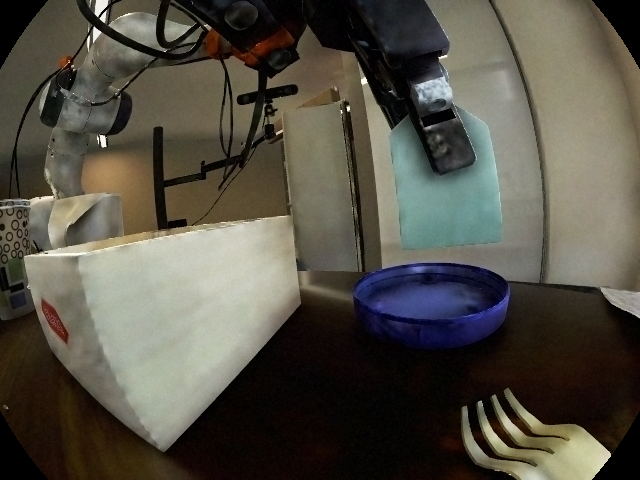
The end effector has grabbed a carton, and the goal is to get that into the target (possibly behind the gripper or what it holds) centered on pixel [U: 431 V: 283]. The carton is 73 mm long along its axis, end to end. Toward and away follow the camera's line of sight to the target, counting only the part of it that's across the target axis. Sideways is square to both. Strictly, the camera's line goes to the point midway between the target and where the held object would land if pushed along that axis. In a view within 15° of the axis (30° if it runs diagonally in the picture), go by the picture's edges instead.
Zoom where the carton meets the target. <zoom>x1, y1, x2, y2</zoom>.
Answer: <zoom>240, 20, 610, 390</zoom>
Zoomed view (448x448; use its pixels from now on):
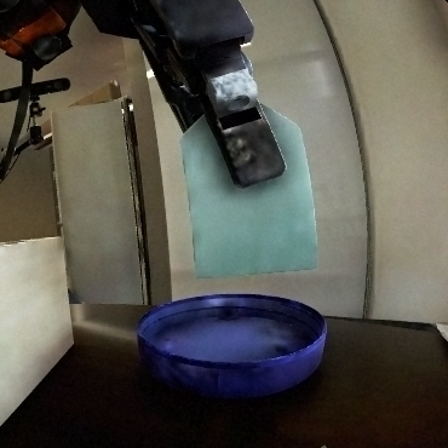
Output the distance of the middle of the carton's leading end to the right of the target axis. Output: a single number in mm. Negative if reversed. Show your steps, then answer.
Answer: Leading end at (250, 267), target at (232, 319)
Gap along the axis ≈ 25.7 mm
Pushed straight in, it lands at (249, 321)
Its miss has a component of 17.6 px to the right
Scale that way ≈ 2.01 px/mm
Offset = 17.6 / 2.01 = 8.8 mm
So: +8.8
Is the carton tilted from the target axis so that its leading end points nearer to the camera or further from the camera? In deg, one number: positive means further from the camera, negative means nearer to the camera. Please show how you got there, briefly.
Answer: If it were straight, the carton would be seen about 80° from end-on
It's seen about 83° from end-on
Its top leans 83 - 80 = 3° further from the camera, so its leading end points nearer to the camera
So: -3
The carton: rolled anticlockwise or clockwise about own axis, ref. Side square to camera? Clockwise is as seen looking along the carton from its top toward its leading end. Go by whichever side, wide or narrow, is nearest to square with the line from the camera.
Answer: anticlockwise
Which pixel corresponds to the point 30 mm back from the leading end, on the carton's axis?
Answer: (244, 201)
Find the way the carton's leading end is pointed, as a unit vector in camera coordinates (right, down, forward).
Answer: [0.11, 0.99, 0.07]
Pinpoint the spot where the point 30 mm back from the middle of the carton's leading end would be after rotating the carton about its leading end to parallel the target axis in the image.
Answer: (247, 201)
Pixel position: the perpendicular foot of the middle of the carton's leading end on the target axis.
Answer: (232, 266)
